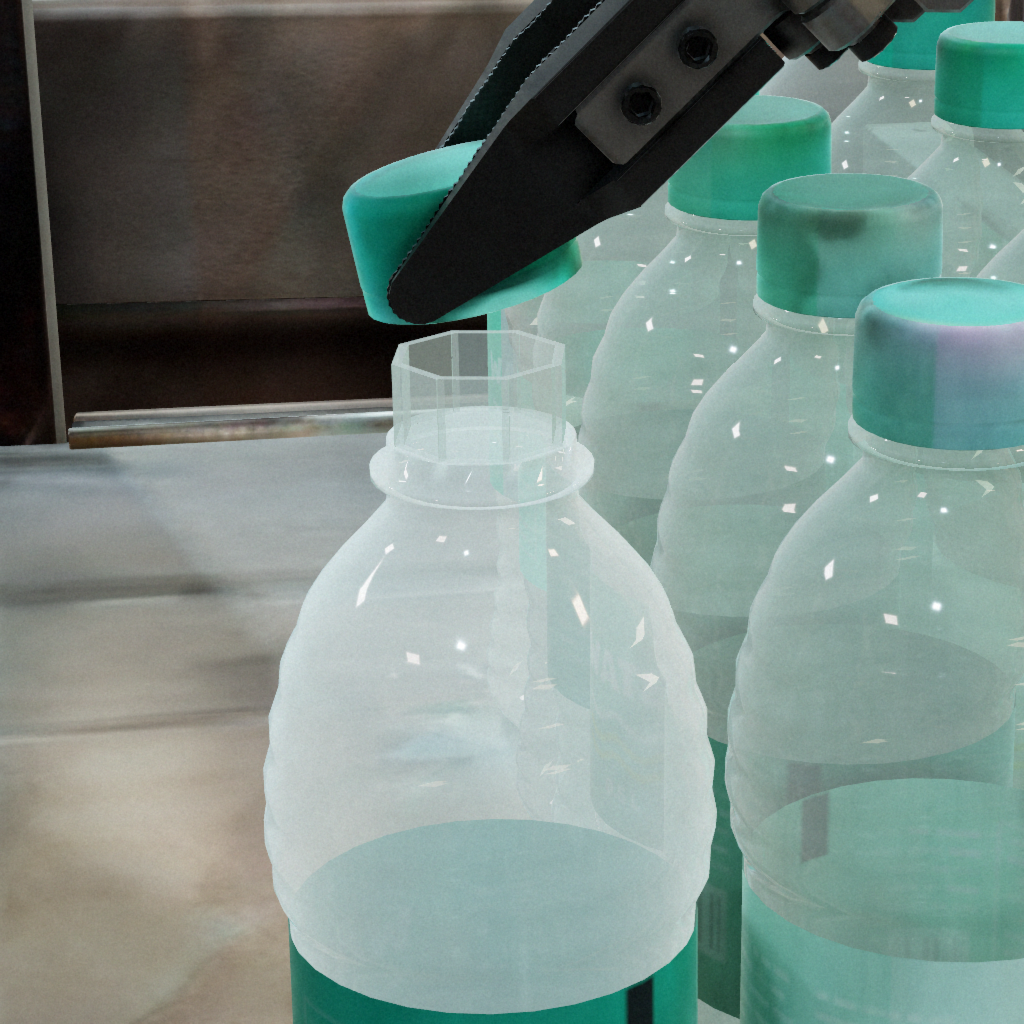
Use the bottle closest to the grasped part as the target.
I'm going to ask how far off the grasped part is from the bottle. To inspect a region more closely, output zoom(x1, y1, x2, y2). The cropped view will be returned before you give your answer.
zoom(320, 40, 660, 380)
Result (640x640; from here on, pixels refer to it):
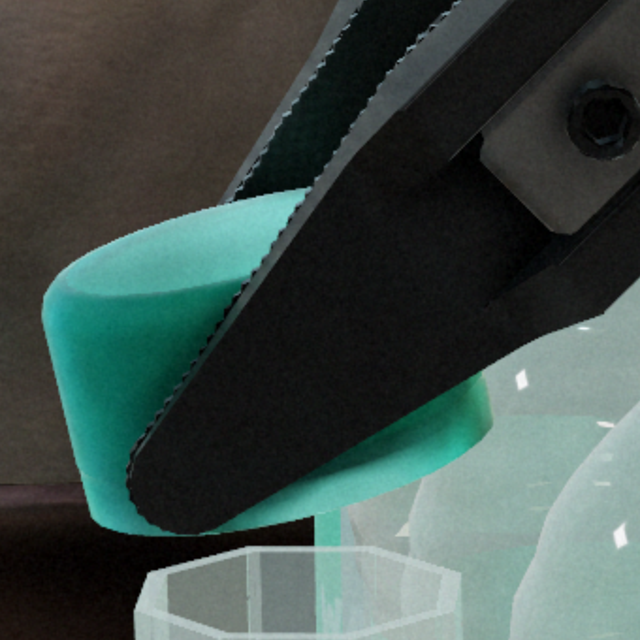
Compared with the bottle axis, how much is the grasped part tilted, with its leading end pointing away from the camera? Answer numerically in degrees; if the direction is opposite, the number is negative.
0
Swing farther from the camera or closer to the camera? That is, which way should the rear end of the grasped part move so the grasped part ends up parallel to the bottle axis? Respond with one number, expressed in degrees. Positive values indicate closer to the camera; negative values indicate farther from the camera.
0
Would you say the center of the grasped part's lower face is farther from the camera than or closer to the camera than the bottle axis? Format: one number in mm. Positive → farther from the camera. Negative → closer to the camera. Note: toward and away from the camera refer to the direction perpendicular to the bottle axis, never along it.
0.9
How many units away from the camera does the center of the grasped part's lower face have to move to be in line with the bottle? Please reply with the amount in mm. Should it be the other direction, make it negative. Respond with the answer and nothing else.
-0.9
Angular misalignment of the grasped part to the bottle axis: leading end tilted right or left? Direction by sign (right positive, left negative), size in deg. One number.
12
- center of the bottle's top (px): (299, 590)
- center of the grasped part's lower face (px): (293, 467)
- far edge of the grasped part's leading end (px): (292, 415)
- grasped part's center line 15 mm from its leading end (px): (245, 273)
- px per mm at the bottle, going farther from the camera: 3.8
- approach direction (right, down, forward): [0.02, 0.94, 0.34]
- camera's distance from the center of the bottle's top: 39.9 cm
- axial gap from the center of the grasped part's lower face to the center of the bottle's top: 9.3 mm
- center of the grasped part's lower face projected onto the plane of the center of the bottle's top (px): (296, 587)
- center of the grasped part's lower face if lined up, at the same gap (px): (296, 470)
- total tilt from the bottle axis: 12 degrees
